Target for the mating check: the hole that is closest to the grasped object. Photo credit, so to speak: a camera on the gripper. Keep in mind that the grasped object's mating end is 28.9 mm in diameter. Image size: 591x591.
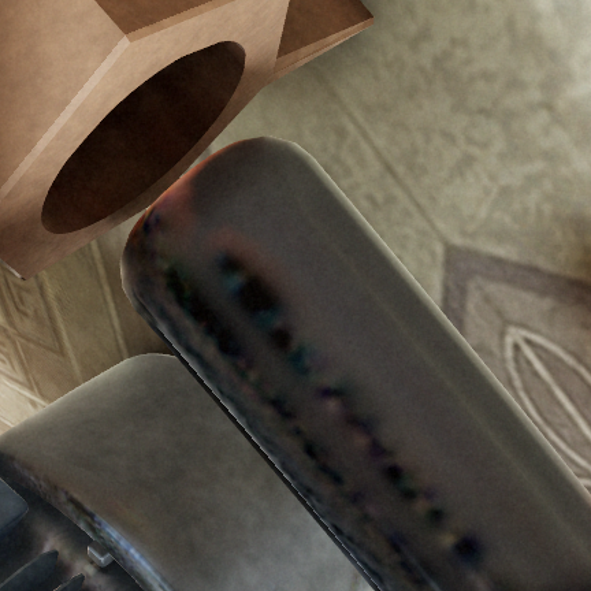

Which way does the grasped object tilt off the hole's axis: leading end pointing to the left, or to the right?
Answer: Right
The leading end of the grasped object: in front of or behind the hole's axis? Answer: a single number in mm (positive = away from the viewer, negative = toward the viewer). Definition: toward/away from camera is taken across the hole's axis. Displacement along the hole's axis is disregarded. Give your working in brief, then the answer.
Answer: Leading end at (187, 191), hole at (147, 143)
Gap along the axis ≈ 6.1 mm
Pushed straight in, it lands at (154, 154)
Its miss has a component of 12.6 px away from the viewer
Scale that way ≈ 2.48 px/mm
Offset = 12.6 / 2.48 = 5.1 mm
Answer: 5.1
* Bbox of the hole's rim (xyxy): [42, 40, 245, 233]
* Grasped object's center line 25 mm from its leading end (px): (317, 348)
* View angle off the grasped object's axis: 78°
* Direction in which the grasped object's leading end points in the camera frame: [-0.64, -0.77, -0.05]
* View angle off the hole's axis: 73°
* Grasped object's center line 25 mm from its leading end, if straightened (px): (323, 343)
